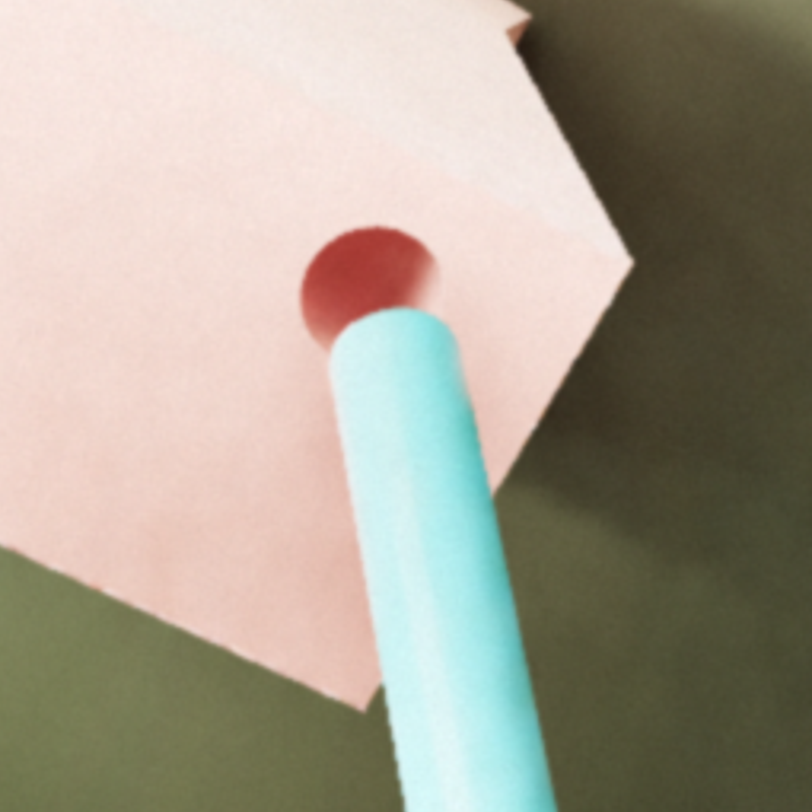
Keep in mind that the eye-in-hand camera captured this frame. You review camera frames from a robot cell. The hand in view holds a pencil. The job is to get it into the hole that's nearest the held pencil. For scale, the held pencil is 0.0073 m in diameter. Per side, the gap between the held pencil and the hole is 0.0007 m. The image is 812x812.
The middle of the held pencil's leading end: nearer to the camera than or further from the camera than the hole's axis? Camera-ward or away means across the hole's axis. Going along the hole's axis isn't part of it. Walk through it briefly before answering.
Leading end at [392, 346], hole at [372, 296]
Gap along the axis ≈ 17.1 mm
Pushed straight in, it lands at [355, 246]
Its miss has a component of 53.3 px nearer to the camera
Scale that way ≈ 16.02 px/mm
Offset = 53.3 / 16.02 = 3.3 mm
=> nearer

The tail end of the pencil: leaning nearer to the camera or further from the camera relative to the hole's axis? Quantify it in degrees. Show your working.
Leading end at [392, 346]
20 mm back along its center line: [445, 622]
If it were straight, that would be at [442, 485]
The difference has a component of 145.4 px further from the camera
At about 17.92 px/mm, that's 145.4 / 17.92 = 8.1 mm
Its tail end leans asin(8.1 / 20) = 24° that way, so its leading end points nearer to the camera
=> further, 24°
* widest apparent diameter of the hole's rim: 147 px
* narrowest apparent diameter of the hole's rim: 137 px
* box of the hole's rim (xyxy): [300, 226, 445, 365]
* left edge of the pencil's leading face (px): [328, 364]
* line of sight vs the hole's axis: 21°
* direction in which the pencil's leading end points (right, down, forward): [-0.13, -0.76, 0.64]
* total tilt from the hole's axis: 25°
